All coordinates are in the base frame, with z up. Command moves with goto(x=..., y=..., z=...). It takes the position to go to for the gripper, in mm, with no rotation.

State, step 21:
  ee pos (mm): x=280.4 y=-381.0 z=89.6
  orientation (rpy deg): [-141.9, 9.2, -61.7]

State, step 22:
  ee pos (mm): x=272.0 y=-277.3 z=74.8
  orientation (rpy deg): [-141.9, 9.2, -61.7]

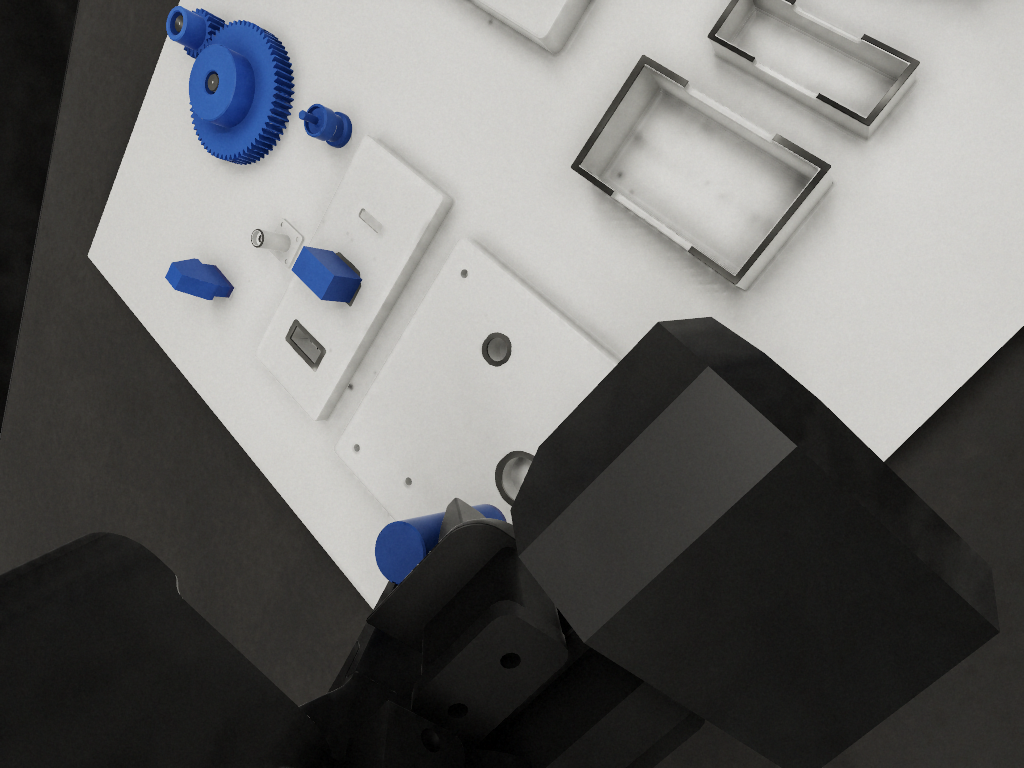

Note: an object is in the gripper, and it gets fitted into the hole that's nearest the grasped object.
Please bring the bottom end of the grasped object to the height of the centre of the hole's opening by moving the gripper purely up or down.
goto(x=272.0, y=-277.3, z=48.5)

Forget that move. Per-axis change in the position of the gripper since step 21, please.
x=-8.4 y=103.7 z=-14.8
